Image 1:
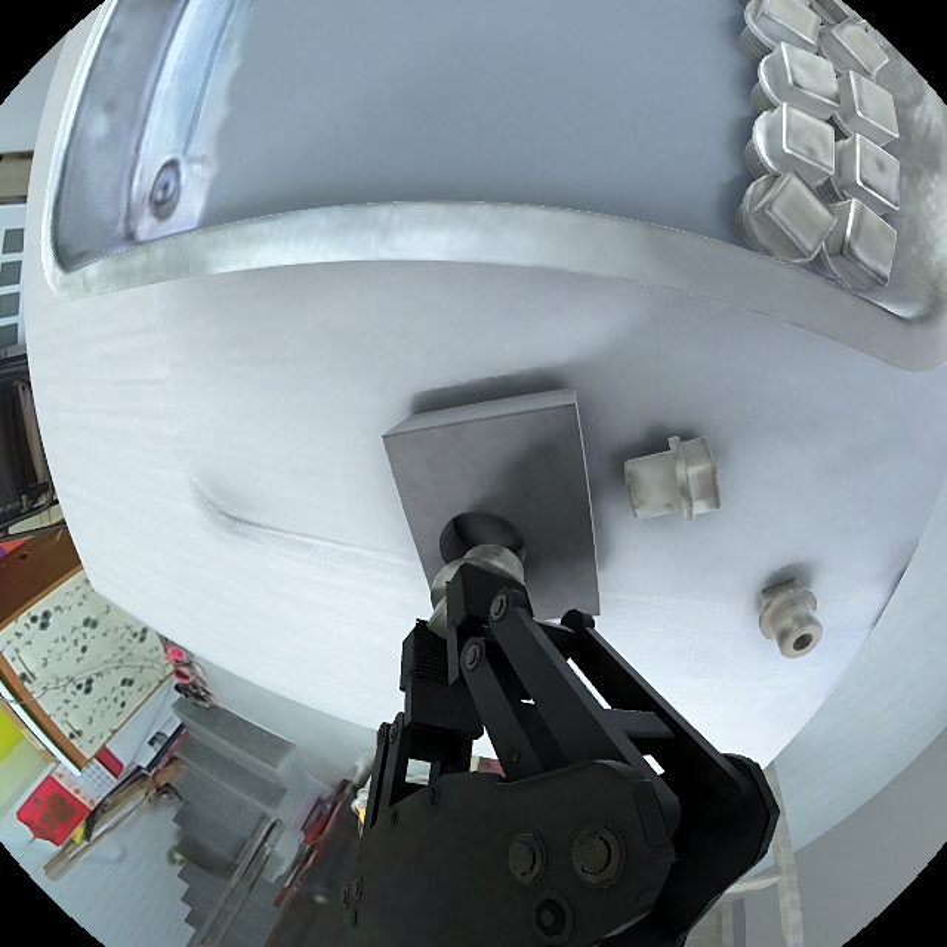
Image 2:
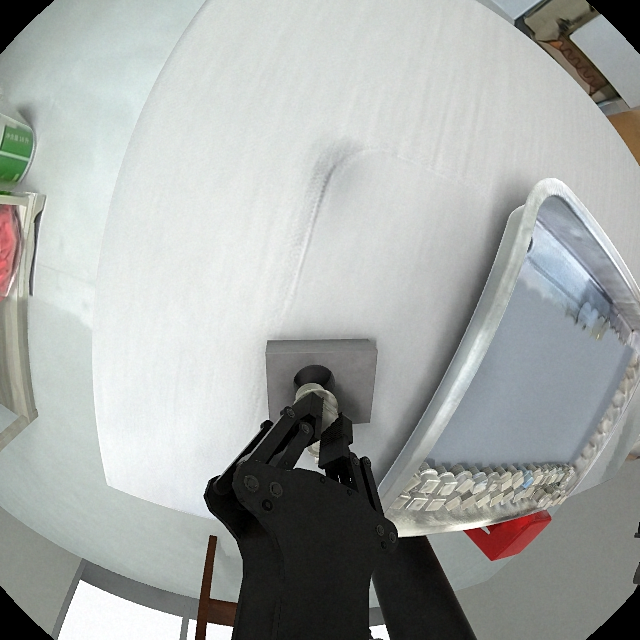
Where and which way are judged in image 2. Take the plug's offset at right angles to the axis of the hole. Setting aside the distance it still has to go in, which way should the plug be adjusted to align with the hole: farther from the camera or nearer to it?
Nearer
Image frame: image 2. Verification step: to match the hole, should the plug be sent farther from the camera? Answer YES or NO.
NO
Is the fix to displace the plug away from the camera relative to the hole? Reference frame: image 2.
No
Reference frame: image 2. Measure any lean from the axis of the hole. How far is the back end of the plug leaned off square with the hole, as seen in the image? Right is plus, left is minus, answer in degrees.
4.5°
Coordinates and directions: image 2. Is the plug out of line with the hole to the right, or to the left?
left
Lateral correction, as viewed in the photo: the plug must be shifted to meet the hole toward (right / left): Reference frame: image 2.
Right
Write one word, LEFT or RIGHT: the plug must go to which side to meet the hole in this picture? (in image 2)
RIGHT
